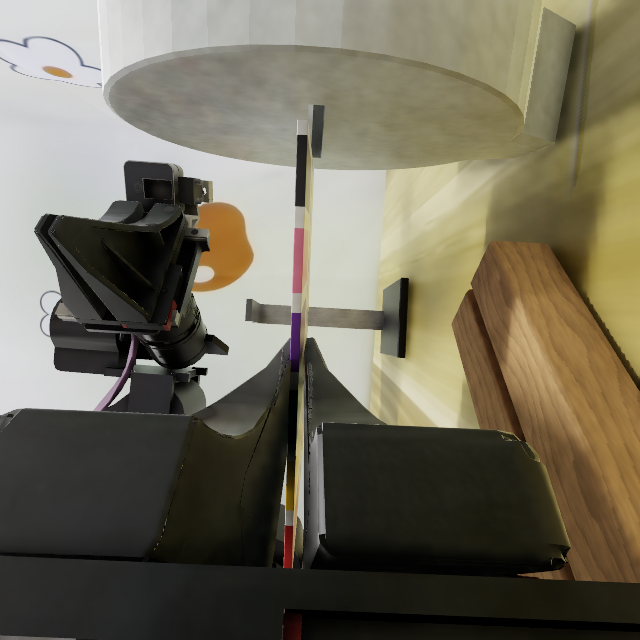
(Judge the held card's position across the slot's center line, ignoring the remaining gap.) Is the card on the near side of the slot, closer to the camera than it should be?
Yes

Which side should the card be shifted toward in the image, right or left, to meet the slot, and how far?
Right, 3 mm

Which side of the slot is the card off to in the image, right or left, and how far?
Left, 3 mm
